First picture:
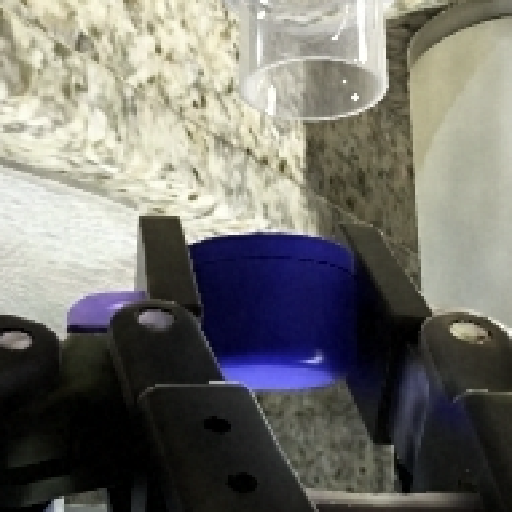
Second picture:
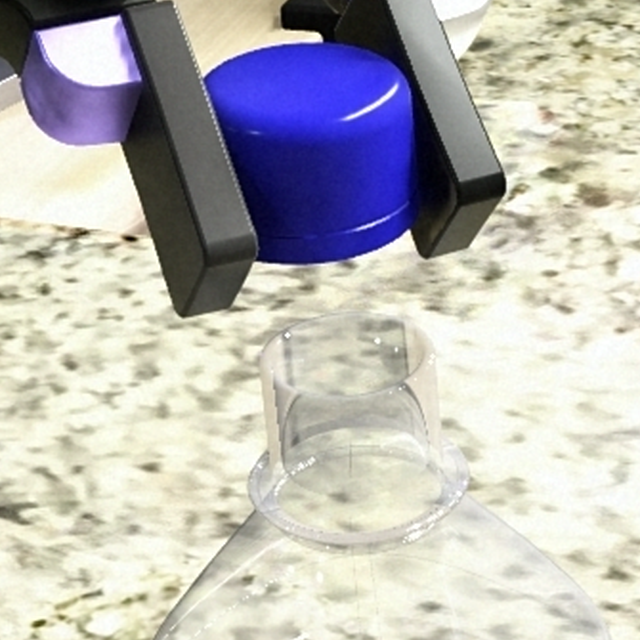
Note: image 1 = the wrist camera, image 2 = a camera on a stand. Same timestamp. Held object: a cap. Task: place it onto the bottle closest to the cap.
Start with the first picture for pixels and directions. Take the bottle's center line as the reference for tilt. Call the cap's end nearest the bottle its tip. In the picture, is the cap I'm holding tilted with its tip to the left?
Yes

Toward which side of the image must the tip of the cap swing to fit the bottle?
Right

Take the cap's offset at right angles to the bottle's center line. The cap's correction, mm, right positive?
8.6 mm

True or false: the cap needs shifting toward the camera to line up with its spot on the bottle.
True

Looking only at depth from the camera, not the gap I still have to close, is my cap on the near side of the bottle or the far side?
It's on the far side.

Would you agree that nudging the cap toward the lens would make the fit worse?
No
